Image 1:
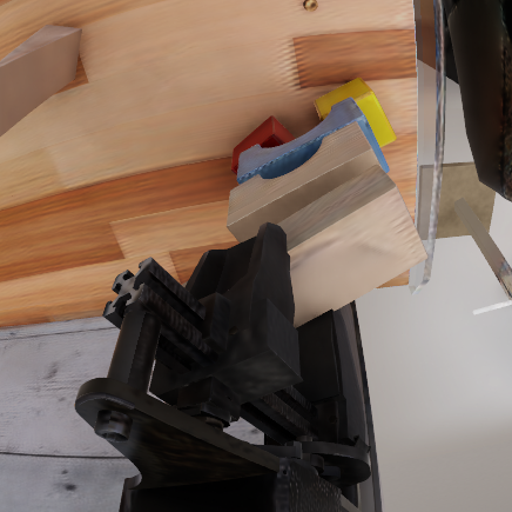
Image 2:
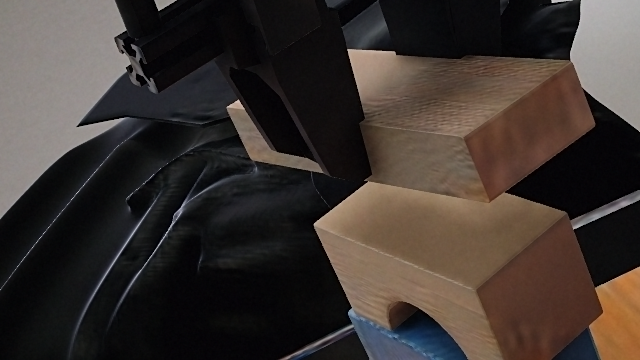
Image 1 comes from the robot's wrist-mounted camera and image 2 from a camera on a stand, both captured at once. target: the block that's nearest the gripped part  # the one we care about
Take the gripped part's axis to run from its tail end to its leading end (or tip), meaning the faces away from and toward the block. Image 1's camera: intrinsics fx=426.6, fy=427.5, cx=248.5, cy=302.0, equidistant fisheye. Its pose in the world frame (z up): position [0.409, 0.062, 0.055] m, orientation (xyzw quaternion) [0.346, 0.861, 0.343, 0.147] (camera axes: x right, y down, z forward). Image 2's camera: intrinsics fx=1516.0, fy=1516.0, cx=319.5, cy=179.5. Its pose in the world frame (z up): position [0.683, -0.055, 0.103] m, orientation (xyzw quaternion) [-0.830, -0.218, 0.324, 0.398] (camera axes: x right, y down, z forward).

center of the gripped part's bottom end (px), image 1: [271, 272]
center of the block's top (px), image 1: [315, 218]
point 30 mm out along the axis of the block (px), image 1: [325, 269]
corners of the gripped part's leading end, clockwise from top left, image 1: [135, 314], [377, 162], [410, 230], [190, 356]
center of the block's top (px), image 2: [433, 217]
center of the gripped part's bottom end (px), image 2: [407, 145]
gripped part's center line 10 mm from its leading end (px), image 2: [389, 104]
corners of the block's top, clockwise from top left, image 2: [309, 224], [397, 156], [570, 210], [475, 290]
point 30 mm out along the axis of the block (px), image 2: [388, 111]
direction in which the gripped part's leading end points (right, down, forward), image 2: [0.39, 0.86, 0.34]
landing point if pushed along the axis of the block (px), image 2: [451, 253]
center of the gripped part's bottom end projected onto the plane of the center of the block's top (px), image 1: [269, 221]
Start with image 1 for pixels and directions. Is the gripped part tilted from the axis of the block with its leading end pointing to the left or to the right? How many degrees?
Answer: left, 8°
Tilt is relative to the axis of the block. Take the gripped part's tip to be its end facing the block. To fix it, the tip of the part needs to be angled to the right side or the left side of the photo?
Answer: It needs to be angled to the right side.
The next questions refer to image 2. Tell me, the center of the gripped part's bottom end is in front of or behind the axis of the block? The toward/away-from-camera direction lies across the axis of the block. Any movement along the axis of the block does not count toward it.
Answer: in front
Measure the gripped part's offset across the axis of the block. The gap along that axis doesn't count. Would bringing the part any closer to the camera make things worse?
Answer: Yes
